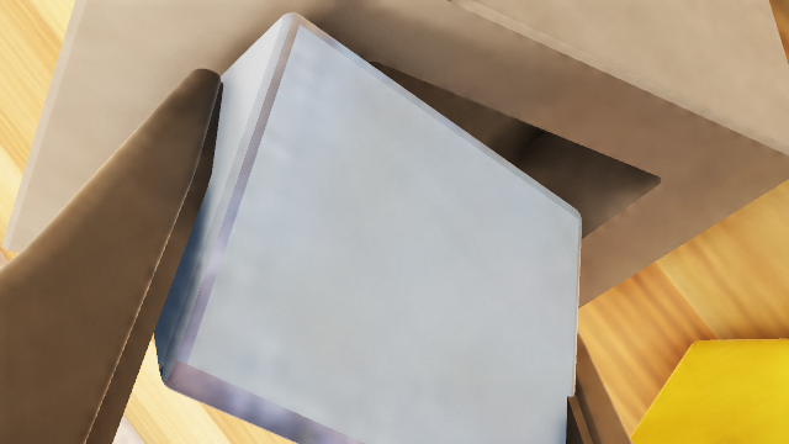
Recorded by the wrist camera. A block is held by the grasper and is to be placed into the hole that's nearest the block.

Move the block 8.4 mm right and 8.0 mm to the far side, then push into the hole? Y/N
No. Tilt the block's tail end 9 degrees right, pivoting on its leading end. Twist it 10 degrees counterclockwise, as seen from its tail end. Then make that move, and slide it straight in.

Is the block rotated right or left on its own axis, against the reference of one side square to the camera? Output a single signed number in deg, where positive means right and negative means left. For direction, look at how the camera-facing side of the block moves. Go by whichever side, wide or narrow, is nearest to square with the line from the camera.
28
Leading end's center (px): [347, 182]
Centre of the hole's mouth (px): [438, 208]
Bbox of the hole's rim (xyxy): [236, 58, 666, 308]
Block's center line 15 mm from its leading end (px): [307, 336]
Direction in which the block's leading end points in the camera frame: [0.18, -0.82, 0.55]
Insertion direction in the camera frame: [0.03, -0.83, 0.55]
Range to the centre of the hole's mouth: 8.2 cm
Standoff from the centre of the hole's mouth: 3.1 mm
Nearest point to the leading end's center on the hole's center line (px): [437, 235]
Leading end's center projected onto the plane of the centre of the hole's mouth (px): [349, 154]
